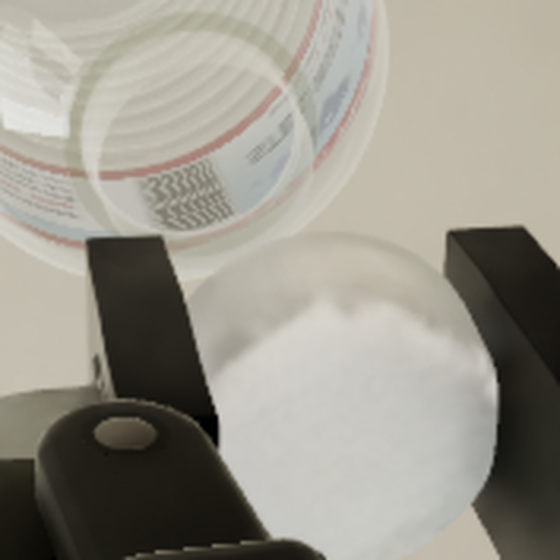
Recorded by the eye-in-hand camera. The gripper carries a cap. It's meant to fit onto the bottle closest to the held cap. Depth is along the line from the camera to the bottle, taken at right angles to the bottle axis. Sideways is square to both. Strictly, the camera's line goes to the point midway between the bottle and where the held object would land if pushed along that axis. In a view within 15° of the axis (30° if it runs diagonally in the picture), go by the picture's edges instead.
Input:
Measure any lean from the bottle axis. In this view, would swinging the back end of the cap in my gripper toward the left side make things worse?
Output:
Yes

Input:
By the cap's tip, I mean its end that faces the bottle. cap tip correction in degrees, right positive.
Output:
-3

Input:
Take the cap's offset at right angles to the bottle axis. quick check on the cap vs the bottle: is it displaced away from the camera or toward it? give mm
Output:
away from the camera, 9.7 mm

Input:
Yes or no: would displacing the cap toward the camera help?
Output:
Yes

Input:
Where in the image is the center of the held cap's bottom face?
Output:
[316, 374]

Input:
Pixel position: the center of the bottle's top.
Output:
[206, 168]

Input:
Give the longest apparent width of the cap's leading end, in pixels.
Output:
324 px

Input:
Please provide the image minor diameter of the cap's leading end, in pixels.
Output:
276 px

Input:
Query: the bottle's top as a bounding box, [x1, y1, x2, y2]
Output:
[98, 63, 314, 270]

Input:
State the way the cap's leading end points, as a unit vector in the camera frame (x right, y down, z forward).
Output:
[-0.06, -0.39, 0.92]

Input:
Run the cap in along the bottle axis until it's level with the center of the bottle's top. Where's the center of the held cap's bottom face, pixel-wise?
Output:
[251, 243]

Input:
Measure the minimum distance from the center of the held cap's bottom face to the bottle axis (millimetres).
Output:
9.7 mm
